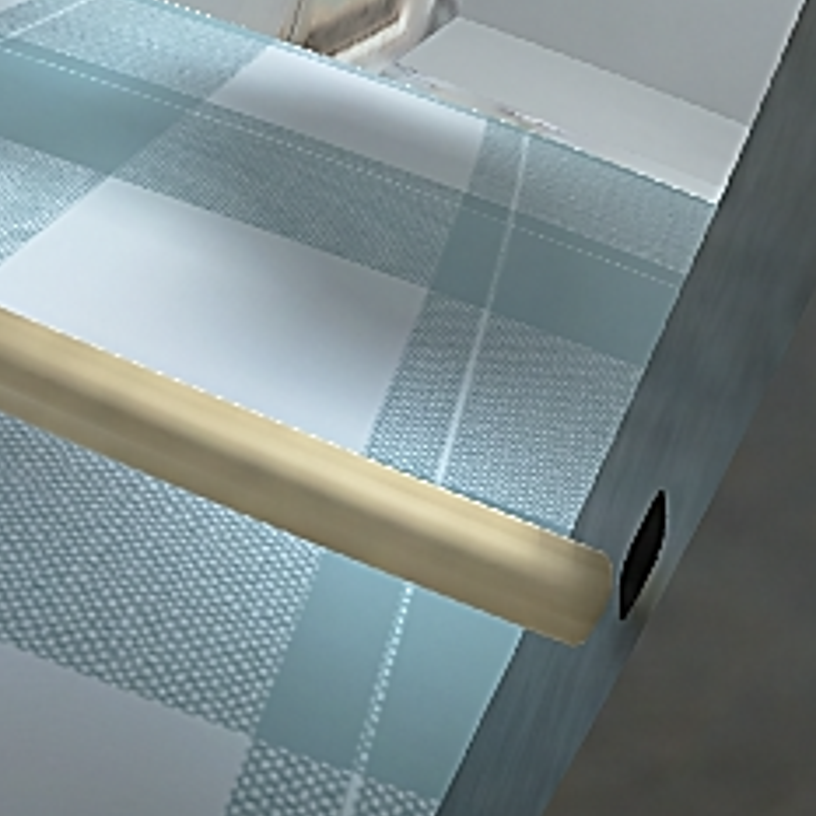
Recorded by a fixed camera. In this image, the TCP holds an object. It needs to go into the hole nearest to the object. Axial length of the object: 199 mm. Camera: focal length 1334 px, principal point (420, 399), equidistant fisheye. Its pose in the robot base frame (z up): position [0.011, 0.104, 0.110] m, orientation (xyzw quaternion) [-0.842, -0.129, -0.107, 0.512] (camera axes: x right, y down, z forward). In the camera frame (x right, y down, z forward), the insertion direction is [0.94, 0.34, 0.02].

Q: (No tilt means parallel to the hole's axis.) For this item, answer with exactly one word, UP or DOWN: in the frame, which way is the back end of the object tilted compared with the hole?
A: UP
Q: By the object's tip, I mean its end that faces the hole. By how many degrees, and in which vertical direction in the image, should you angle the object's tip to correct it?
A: 2° up
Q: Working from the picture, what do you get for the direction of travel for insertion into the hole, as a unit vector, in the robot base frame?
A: [1.00, -0.03, 0.00]
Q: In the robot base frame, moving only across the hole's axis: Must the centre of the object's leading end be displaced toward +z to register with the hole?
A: Yes
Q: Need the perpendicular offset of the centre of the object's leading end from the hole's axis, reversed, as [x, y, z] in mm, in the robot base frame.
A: [0.1, 2.2, 3.4]
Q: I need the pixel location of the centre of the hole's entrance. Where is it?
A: (641, 555)
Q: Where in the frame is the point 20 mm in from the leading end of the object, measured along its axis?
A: (318, 491)
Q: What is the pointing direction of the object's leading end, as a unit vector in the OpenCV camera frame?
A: [0.92, 0.38, 0.07]
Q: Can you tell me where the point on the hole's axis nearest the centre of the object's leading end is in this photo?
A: (616, 546)
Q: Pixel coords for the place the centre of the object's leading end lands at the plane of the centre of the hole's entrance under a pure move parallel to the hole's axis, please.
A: (622, 611)
